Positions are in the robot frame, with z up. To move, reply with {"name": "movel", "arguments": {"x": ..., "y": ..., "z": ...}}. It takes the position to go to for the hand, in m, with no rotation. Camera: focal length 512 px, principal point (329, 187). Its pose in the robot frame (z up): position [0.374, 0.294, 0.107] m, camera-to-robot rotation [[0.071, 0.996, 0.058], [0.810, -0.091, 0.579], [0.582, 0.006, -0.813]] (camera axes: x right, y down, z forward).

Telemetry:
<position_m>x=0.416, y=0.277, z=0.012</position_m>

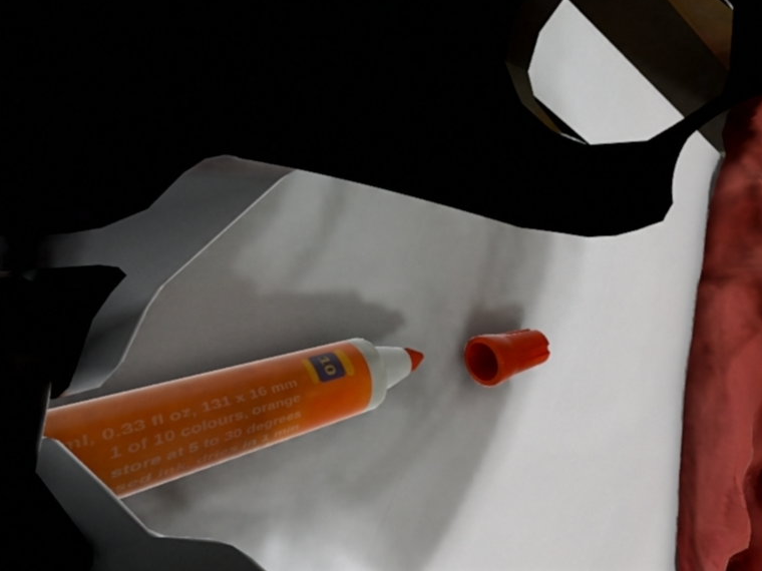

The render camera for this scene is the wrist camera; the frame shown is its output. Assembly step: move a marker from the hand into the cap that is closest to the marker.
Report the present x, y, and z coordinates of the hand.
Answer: x=0.416, y=0.277, z=0.012
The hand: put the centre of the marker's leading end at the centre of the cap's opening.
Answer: {"name": "movel", "arguments": {"x": 0.426, "y": 0.304, "z": 0.010}}
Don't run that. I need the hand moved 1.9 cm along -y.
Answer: {"name": "movel", "arguments": {"x": 0.416, "y": 0.258, "z": 0.012}}
